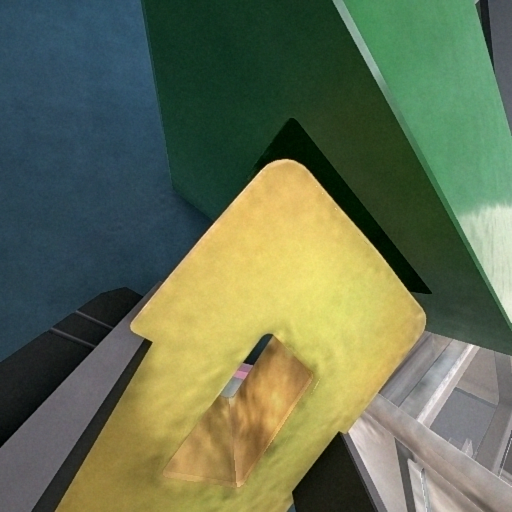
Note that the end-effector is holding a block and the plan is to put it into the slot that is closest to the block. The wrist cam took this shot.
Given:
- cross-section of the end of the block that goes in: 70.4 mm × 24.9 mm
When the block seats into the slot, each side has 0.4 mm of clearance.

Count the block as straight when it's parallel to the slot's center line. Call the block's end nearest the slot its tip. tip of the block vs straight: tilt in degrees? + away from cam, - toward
-10°
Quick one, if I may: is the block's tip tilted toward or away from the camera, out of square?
Toward
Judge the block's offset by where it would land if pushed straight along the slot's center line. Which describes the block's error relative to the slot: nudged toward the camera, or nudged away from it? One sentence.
It's nudged toward the camera.
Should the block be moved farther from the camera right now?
Yes
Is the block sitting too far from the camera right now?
No
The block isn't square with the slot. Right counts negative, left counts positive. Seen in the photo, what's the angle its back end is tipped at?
11°
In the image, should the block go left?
Yes
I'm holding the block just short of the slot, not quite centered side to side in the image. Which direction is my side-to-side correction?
Leftward.
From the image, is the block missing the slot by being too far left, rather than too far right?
No
